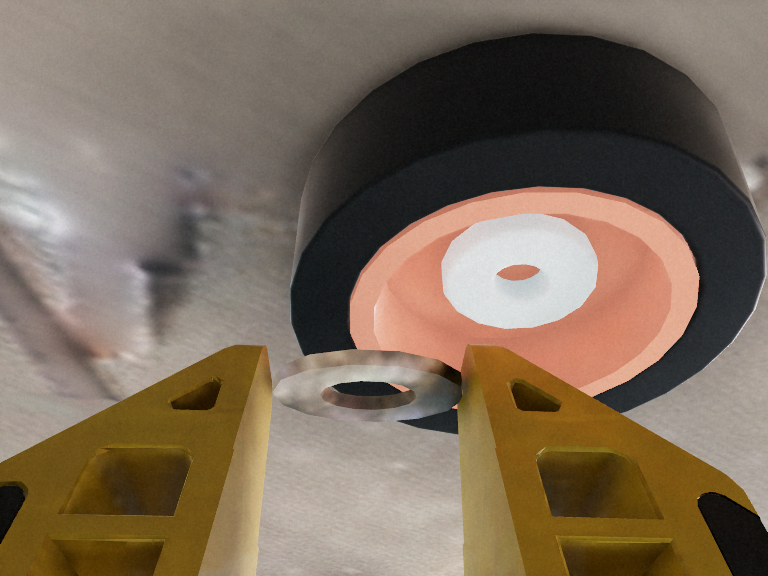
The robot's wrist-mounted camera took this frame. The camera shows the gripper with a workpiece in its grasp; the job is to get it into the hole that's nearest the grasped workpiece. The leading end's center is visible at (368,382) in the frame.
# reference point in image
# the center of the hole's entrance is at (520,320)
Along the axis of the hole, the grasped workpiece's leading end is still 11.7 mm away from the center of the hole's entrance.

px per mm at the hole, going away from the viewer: 4.1
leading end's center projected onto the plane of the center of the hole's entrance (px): (371,315)
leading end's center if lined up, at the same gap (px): (526,387)
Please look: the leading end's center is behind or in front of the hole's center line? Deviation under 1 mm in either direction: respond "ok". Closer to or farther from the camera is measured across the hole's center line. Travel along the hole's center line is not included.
in front
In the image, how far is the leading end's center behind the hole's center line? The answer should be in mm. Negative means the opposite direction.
-2.3
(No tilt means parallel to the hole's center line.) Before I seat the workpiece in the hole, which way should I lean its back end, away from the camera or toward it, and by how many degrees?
Toward the camera, by 15 degrees.
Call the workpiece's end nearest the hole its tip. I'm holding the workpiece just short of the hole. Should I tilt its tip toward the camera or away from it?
Away from the camera.
